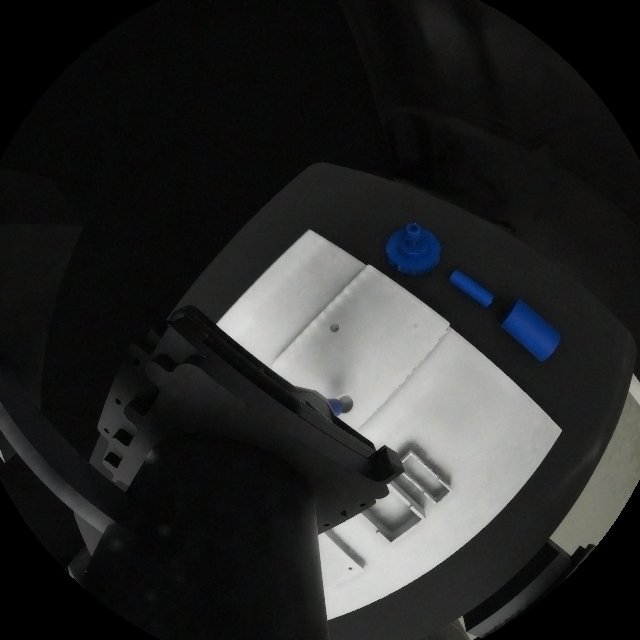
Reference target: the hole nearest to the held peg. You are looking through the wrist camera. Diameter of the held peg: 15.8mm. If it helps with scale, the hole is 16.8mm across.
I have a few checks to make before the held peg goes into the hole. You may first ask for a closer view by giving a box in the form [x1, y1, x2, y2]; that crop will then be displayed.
[280, 350, 380, 450]
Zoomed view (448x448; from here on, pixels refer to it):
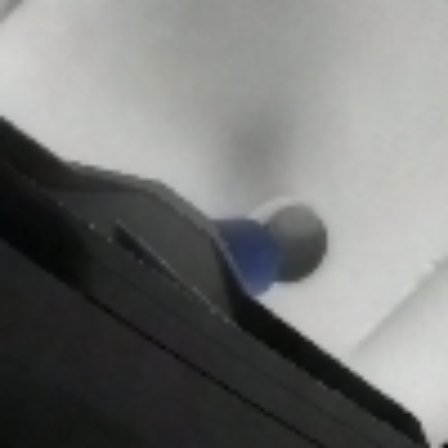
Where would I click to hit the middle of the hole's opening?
(284, 240)
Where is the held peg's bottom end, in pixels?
(240, 259)
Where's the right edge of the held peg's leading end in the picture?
(281, 258)
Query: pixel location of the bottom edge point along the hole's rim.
(285, 283)
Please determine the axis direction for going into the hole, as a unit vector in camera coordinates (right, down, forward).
[0.32, 0.36, 0.88]
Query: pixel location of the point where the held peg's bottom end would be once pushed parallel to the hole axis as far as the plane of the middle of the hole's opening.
(266, 261)
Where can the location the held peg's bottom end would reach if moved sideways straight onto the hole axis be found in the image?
(260, 236)
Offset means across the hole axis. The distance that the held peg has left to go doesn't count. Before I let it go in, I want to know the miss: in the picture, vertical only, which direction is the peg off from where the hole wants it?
Down
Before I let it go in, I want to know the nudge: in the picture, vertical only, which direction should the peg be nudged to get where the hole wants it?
Up
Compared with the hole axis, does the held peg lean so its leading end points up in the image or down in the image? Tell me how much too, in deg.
Can't tell exactly from this view: probably between 43.0 deg up and 13.0 deg down. A closer look or another angle would help.
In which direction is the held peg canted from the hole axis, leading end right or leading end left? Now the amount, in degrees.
Hard to tell from this view: probably between 17.0 deg left and 40.0 deg right. A closer look or another angle would help.
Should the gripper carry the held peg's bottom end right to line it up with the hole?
Yes
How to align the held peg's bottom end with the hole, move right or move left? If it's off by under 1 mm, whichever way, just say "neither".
Right
